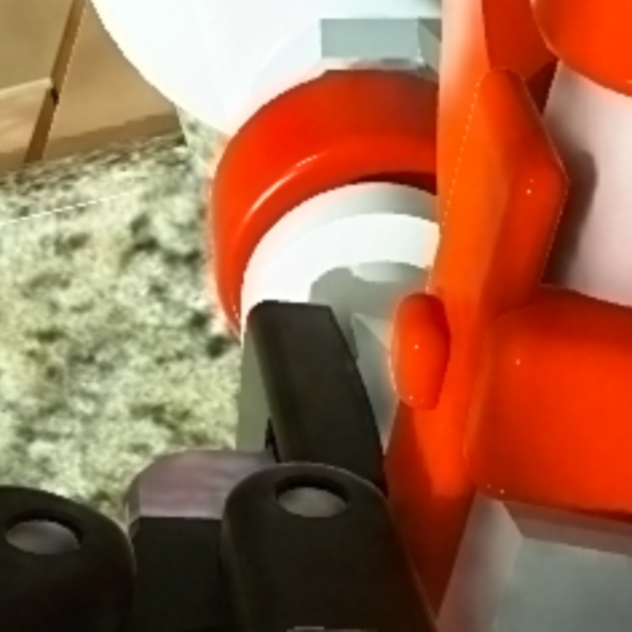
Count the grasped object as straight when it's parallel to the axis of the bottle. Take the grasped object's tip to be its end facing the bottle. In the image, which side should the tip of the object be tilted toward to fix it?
Right
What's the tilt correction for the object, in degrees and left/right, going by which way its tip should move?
4° right
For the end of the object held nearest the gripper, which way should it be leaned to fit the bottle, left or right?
left
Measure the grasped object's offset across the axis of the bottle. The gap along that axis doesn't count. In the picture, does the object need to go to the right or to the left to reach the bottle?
It needs to go to the right.
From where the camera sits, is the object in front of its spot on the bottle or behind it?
behind
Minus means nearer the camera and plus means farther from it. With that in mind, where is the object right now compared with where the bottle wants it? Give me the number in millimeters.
+3.2 mm
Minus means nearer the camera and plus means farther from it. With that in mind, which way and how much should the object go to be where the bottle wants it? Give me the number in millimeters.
-3.2 mm
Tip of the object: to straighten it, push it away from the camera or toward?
Away
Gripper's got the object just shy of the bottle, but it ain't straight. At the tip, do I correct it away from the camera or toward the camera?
Away
